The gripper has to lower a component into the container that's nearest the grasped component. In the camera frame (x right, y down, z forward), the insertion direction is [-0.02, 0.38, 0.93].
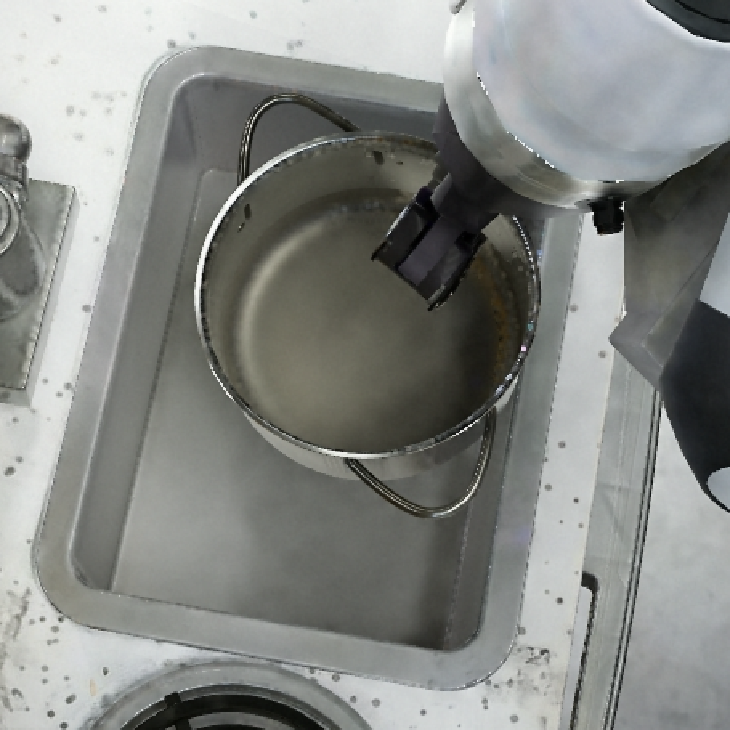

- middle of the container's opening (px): (321, 349)
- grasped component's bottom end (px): (373, 340)
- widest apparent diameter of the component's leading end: 264 px
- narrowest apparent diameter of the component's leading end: 250 px
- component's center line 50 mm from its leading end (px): (367, 301)
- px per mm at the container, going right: 2.5
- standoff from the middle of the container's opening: 6.6 mm
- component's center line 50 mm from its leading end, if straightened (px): (378, 290)
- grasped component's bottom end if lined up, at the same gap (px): (322, 343)
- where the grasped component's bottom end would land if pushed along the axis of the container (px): (372, 347)
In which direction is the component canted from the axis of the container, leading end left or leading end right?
right
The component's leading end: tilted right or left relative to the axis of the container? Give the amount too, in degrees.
right, 4.3°
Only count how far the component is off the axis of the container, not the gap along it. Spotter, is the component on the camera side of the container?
No
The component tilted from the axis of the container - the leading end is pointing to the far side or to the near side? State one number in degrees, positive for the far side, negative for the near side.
5.2
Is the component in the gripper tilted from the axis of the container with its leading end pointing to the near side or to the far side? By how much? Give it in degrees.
far side, 5.2°
